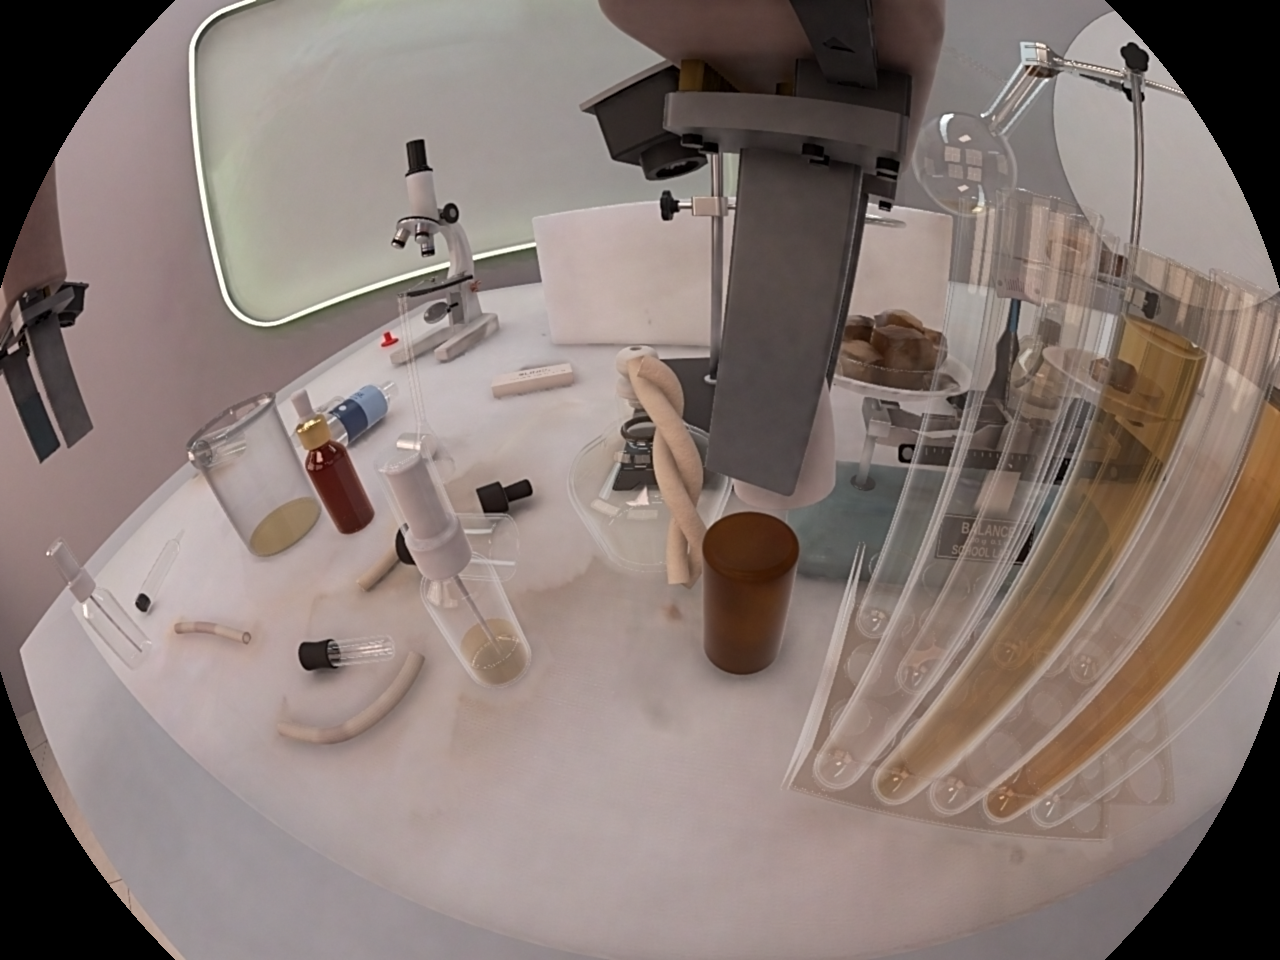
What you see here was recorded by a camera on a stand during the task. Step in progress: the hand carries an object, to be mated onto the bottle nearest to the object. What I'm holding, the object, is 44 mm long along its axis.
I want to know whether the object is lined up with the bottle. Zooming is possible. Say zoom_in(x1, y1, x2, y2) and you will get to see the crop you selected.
zoom_in(660, 390, 890, 620)
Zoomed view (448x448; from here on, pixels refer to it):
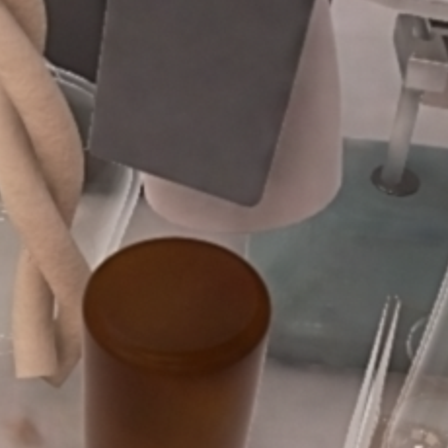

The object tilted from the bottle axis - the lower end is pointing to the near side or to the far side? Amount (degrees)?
near side, 6°

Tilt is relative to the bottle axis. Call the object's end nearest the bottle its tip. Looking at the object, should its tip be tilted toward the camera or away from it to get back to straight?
away

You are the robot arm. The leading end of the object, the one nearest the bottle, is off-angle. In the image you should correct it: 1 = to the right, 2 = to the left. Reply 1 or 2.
2

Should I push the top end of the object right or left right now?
Right
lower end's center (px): [242, 181]
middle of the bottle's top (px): [178, 289]
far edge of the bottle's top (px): [185, 232]
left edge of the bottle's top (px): [87, 280]
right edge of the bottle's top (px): [269, 297]
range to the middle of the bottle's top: 14.7 cm
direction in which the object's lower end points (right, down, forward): [0.21, 0.88, 0.44]
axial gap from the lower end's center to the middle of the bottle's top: 22 mm
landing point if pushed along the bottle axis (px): [230, 292]
